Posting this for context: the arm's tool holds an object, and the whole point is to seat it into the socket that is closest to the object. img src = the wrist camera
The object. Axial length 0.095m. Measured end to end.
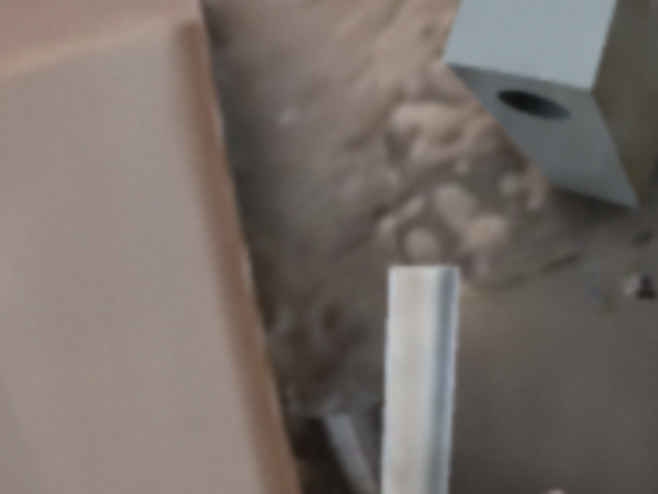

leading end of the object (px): (425, 264)
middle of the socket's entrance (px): (534, 105)
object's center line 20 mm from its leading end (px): (419, 394)
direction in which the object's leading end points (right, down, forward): [0.04, -0.99, -0.11]
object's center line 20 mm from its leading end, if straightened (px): (386, 389)
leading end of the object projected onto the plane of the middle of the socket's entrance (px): (479, 88)
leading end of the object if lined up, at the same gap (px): (480, 281)
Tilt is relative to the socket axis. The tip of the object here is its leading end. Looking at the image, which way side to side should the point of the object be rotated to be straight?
Right
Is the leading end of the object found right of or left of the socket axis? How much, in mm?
9 mm left
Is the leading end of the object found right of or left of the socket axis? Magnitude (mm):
9 mm left
